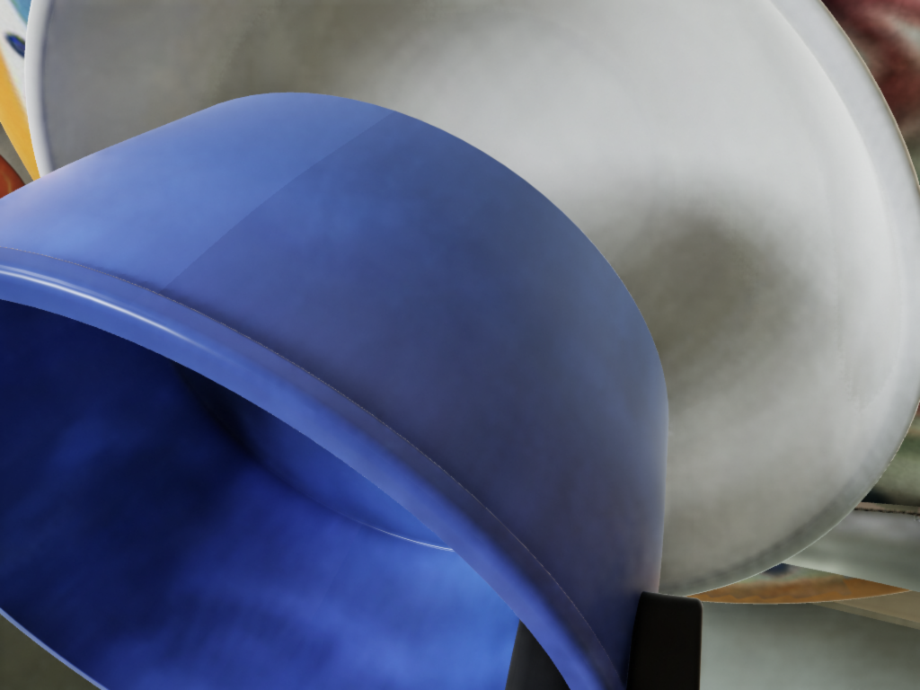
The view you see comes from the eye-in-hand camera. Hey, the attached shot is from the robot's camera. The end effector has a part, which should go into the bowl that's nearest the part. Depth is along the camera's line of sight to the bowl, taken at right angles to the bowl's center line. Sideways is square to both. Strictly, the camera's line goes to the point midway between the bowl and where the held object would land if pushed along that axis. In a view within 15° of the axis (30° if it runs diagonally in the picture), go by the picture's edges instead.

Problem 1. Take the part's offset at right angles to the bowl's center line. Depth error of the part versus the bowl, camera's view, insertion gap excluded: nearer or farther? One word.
farther
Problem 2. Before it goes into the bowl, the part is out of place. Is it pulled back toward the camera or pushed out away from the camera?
Pushed out
